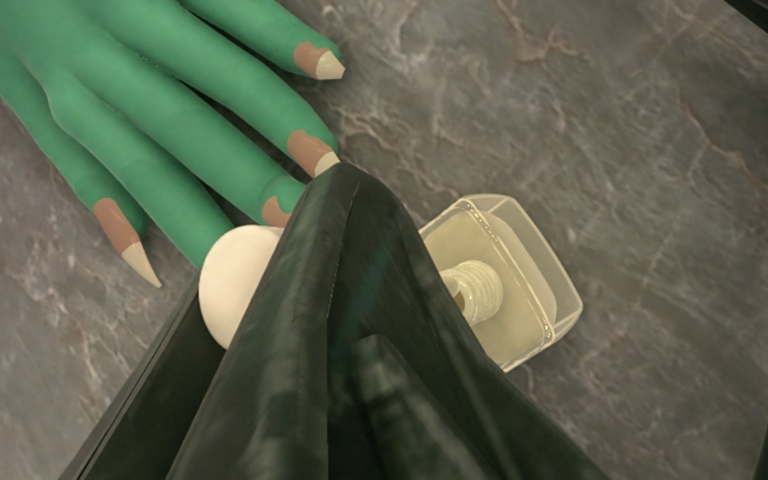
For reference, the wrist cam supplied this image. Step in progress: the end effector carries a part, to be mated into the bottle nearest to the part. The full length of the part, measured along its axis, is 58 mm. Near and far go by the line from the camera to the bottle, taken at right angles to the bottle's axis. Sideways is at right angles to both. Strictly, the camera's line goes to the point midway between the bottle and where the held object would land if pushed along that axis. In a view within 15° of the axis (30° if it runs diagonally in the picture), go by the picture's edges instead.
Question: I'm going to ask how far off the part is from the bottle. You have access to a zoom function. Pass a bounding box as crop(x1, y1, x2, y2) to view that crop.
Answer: crop(400, 230, 520, 350)
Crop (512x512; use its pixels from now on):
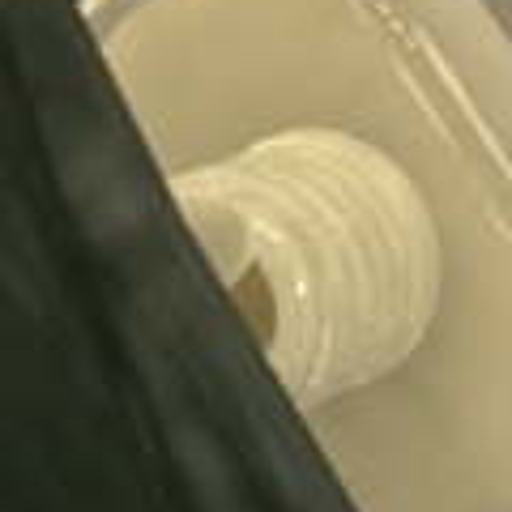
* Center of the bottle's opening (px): (206, 308)
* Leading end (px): (235, 245)
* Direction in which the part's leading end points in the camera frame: [0.51, 0.05, 0.86]
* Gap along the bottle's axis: 4 mm
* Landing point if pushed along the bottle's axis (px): (266, 234)
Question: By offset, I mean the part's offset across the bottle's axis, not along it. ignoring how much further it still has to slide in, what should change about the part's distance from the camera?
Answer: make it farther
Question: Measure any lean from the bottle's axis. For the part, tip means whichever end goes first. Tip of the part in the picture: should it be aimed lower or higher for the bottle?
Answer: higher
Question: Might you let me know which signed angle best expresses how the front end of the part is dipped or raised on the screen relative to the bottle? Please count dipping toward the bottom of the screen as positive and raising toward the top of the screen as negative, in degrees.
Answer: +7°
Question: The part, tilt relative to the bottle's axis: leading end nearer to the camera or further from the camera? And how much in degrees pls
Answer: 1° nearer
